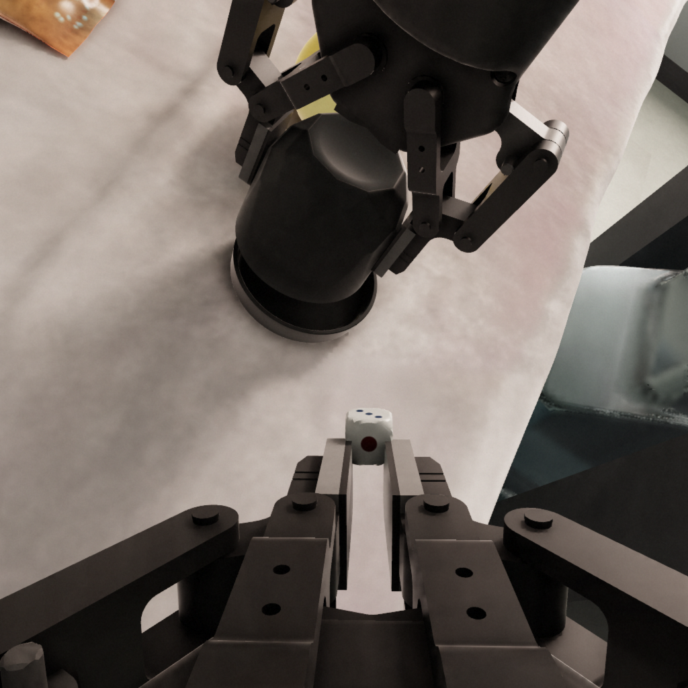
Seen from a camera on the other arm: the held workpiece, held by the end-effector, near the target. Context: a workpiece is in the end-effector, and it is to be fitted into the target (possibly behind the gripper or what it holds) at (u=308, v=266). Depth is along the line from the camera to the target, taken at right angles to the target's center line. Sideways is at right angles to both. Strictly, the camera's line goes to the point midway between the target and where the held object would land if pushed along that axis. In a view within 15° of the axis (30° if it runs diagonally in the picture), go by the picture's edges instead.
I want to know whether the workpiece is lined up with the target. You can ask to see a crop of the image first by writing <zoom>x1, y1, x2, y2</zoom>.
<zoom>100, 130, 400, 430</zoom>
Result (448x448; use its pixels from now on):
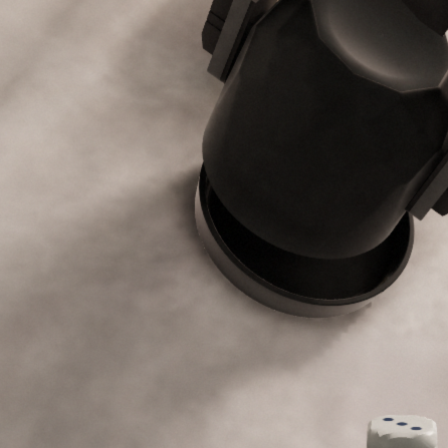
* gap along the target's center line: 10.1 mm
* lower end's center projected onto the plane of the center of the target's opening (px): [297, 184]
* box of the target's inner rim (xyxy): [206, 116, 408, 297]
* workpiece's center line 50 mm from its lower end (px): [361, 72]

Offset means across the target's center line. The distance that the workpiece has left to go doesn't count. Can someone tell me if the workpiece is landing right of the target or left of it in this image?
It's landing left of it.
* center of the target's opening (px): [311, 204]

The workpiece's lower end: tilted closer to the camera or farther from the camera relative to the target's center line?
closer

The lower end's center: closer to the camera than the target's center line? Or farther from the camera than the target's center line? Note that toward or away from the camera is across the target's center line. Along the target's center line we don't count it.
farther
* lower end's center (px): [306, 169]
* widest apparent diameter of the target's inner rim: 216 px
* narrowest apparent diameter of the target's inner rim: 167 px
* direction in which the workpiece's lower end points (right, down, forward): [-0.39, 0.47, 0.79]
